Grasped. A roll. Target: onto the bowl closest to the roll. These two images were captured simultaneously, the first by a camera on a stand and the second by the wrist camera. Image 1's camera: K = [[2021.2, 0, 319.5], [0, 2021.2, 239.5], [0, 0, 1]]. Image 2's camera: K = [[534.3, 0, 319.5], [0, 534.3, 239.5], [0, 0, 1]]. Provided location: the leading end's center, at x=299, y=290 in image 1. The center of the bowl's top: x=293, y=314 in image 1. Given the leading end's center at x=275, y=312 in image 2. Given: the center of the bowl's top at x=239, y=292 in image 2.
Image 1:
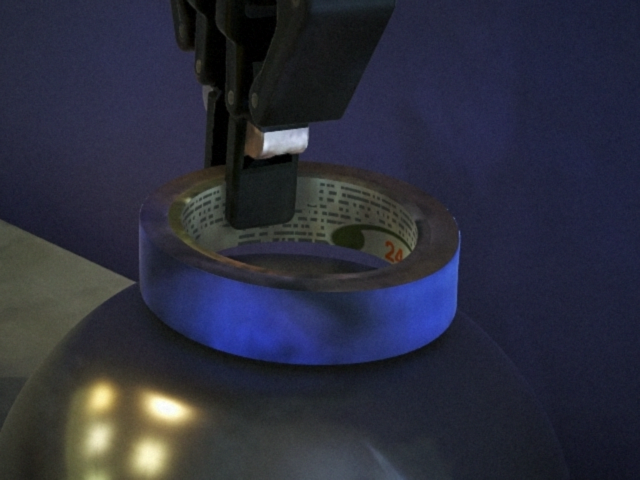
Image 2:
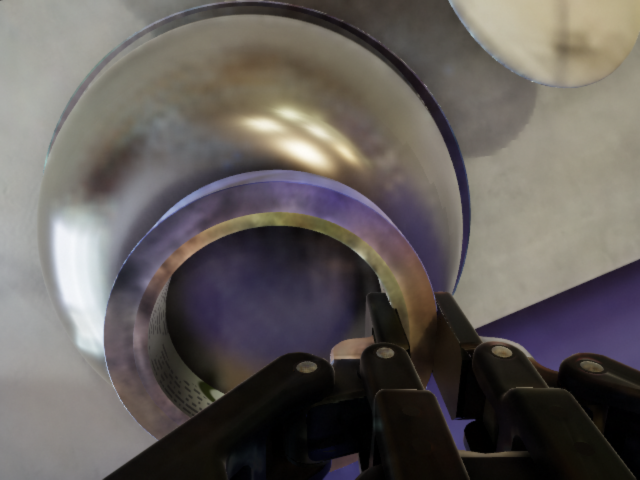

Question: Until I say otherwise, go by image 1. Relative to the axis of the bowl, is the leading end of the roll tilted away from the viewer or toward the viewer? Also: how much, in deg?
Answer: 0 degrees
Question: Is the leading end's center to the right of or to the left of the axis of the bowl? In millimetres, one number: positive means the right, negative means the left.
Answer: 1.5
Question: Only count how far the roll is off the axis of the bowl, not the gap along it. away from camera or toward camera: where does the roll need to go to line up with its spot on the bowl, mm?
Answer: toward camera, 13.4 mm
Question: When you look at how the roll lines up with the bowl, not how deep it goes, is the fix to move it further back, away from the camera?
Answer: No
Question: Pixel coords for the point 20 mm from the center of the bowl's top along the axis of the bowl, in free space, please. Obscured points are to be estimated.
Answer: x=296, y=253
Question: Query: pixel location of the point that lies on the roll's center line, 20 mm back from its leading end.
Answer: x=303, y=230
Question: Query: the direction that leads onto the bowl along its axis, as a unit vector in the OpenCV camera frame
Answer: [-0.06, 0.91, 0.41]
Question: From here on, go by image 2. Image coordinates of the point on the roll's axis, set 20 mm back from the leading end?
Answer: x=271, y=340
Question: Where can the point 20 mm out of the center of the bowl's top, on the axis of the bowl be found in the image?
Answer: x=231, y=317
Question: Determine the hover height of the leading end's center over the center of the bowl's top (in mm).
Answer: 1.5 mm
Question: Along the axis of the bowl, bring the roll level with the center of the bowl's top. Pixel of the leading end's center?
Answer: x=275, y=311
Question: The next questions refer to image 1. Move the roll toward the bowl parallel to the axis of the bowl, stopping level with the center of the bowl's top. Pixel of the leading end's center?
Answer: x=299, y=295
